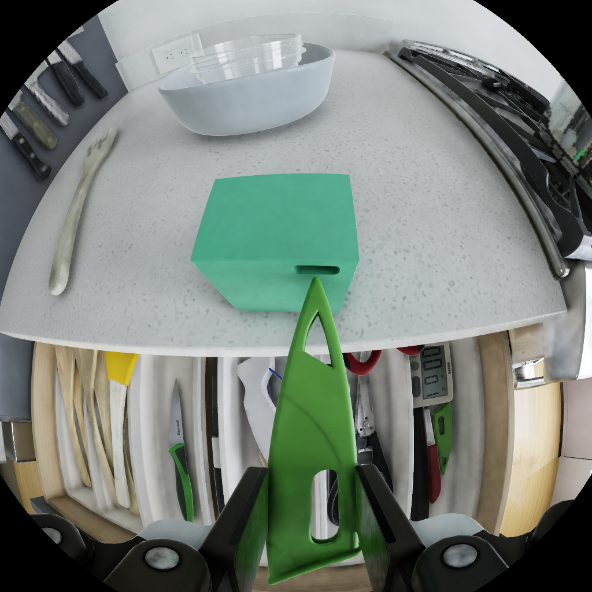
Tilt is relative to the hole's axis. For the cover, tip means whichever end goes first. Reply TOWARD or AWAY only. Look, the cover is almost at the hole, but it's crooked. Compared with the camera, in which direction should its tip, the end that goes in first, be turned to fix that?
TOWARD
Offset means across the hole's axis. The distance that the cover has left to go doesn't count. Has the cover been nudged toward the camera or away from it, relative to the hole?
Away from it
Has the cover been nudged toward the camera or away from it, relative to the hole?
Away from it
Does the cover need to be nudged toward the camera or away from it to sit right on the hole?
Toward it
